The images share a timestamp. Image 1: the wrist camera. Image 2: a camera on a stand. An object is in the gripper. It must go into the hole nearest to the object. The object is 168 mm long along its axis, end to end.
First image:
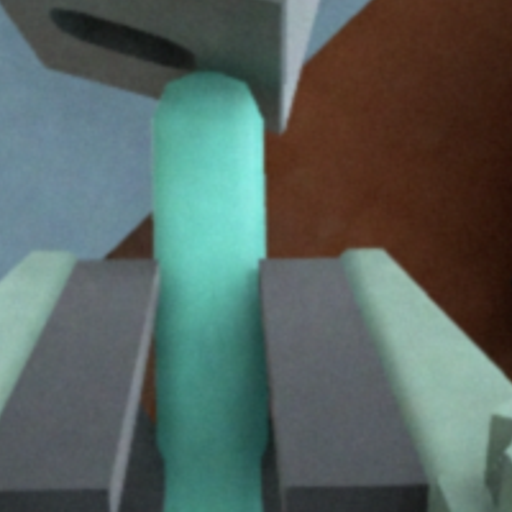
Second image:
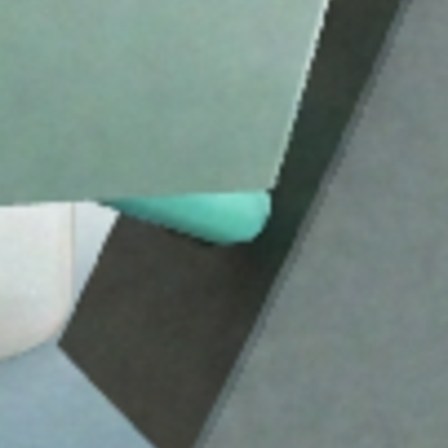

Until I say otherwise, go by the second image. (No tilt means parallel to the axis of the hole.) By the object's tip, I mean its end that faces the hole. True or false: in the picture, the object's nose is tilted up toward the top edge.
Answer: True
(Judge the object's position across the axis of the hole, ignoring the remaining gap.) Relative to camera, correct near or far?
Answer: Far
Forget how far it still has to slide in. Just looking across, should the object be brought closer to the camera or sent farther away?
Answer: farther away
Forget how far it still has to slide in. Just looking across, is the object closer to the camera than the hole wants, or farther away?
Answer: closer
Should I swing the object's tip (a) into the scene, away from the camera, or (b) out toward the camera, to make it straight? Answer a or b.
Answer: b
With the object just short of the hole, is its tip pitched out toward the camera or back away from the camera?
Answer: Back away from the camera
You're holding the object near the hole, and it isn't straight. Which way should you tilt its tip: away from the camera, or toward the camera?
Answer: toward
